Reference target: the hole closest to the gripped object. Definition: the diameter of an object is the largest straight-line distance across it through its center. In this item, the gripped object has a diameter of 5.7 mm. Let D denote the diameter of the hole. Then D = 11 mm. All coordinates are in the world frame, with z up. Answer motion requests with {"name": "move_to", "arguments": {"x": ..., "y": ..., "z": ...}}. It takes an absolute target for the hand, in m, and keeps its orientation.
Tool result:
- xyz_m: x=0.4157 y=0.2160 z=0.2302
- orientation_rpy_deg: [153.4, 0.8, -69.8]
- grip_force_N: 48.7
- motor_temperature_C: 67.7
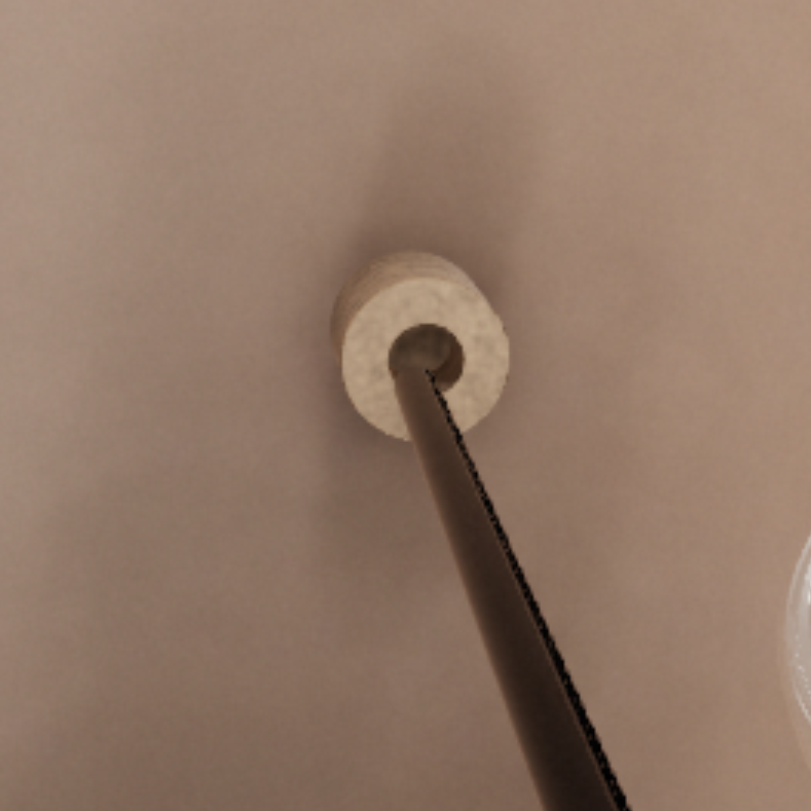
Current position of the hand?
x=0.4157 y=0.2160 z=0.2302
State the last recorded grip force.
48.7 N
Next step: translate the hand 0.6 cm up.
{"name": "move_to", "arguments": {"x": 0.4157, "y": 0.2160, "z": 0.2362}}
